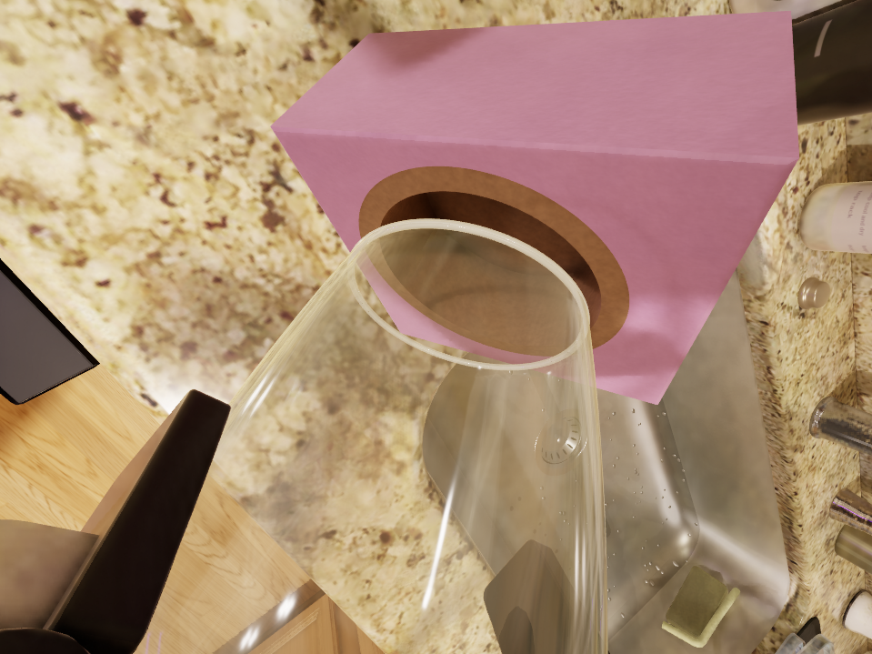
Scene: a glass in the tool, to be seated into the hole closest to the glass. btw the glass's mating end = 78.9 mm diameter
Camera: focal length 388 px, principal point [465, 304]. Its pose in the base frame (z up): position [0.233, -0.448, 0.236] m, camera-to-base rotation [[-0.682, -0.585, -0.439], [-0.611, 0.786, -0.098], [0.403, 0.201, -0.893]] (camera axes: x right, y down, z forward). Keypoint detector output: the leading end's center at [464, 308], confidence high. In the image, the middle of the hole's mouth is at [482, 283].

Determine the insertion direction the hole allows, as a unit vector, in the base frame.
[0.00, -0.90, -0.43]
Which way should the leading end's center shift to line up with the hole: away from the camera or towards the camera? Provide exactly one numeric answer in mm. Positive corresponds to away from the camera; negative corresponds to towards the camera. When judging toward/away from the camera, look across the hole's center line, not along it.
16.8
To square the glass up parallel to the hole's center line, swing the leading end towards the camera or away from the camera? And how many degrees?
4.2 degrees towards
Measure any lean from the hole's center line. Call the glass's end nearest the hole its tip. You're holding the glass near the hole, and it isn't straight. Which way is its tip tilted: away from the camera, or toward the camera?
away
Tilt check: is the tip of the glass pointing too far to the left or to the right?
left
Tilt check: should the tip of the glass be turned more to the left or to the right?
right
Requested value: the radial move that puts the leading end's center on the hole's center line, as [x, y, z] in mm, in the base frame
[-10.3, 5.9, -12.1]
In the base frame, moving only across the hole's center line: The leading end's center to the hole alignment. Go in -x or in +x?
-x
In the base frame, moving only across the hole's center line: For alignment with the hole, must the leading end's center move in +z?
No
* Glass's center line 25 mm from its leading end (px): [439, 389]
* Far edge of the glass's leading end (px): [444, 355]
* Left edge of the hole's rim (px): [379, 235]
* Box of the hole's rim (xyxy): [380, 191, 600, 345]
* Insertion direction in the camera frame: [0.38, -0.80, 0.48]
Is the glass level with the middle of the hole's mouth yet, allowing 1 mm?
No
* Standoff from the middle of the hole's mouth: 20.8 mm
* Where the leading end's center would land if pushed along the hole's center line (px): [489, 254]
